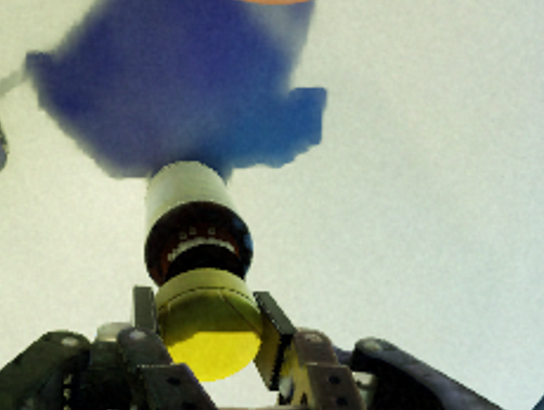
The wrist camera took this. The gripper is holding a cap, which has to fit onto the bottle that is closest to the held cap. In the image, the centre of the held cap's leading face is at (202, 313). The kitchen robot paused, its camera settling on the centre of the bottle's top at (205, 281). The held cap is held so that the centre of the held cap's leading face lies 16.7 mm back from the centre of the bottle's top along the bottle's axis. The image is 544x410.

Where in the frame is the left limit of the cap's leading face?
(149, 324)

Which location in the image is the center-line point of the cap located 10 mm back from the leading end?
(205, 331)

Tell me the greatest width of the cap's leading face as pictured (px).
107

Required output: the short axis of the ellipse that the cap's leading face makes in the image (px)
83

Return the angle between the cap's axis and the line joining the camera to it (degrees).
39

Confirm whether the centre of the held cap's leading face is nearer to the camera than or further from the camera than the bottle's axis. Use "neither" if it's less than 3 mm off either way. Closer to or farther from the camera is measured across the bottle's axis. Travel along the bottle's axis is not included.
further

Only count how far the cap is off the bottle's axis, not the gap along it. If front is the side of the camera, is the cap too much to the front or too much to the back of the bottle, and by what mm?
Too much to the back, 4 mm.

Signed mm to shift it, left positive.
-4 mm

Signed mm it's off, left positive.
4 mm

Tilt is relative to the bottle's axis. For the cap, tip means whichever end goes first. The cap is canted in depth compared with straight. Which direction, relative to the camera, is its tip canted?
Toward the camera

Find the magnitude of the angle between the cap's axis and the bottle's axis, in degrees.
7
